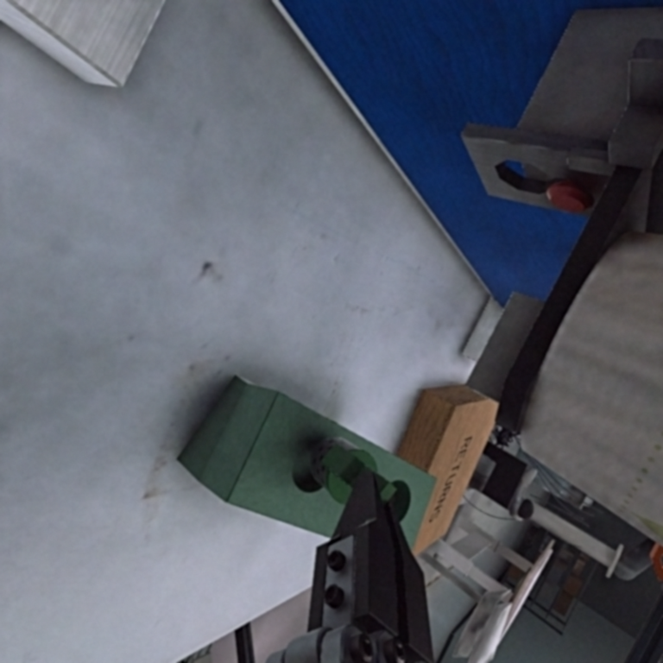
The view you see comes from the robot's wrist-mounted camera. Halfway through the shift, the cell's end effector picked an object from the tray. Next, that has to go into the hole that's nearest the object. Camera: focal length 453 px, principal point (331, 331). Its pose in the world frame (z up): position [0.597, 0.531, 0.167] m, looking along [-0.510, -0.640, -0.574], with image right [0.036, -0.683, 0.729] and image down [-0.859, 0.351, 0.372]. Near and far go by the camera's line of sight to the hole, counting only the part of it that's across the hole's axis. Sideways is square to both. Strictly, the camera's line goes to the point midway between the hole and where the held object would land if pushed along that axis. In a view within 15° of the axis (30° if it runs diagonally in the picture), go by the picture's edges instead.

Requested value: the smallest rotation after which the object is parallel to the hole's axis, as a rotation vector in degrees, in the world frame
[12, -3, -5]
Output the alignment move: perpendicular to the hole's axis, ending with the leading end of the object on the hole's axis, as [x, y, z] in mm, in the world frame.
[-1.3, 7.5, -0.3]
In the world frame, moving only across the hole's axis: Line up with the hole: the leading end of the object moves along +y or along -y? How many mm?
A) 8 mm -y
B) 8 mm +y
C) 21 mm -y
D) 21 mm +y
B
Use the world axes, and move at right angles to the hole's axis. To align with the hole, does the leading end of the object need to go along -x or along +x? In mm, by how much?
-x, 1 mm
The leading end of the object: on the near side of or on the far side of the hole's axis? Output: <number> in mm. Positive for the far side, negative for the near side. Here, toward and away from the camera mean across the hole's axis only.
+4
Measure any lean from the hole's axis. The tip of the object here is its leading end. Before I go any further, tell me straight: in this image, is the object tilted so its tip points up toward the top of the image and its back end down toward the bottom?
Yes
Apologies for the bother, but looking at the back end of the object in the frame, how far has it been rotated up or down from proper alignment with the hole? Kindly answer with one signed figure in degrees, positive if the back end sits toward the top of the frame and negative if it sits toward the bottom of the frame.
-7.9°
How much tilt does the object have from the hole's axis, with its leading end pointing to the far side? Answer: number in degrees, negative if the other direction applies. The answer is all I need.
+10.6
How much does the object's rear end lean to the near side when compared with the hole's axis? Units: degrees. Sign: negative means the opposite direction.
+10.6
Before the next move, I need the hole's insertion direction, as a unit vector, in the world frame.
[-0.40, -0.10, -0.91]
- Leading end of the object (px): (328, 457)
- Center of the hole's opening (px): (314, 466)
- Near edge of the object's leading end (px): (311, 449)
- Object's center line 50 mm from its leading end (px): (379, 497)
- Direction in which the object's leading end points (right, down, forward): [-0.41, -0.06, 0.91]
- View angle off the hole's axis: 39.2°
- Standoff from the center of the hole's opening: 3 mm
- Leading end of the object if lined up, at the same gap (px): (317, 467)
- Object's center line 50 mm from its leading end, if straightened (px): (401, 487)
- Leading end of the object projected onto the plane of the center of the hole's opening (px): (325, 456)
